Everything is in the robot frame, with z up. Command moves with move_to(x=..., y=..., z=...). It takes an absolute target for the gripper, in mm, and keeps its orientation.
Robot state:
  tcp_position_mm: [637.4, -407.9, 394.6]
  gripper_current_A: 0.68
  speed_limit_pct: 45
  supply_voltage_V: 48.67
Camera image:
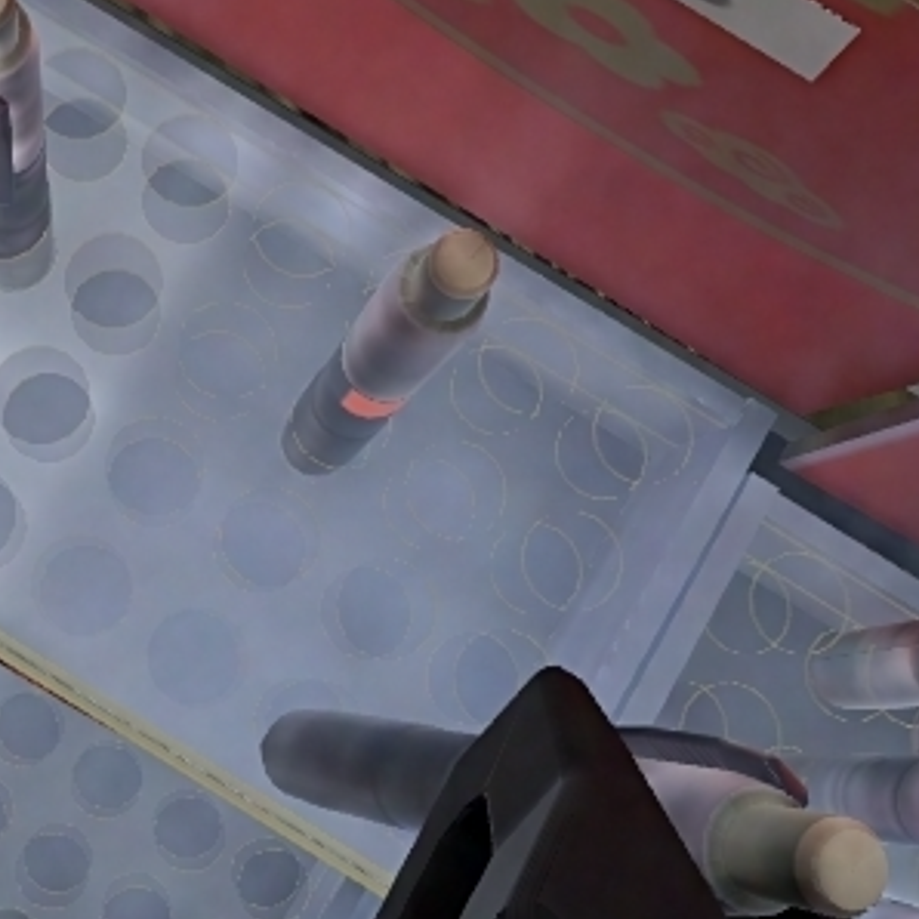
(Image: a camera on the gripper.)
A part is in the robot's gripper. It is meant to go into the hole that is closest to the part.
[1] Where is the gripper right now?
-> [637.4, -407.9, 394.6]
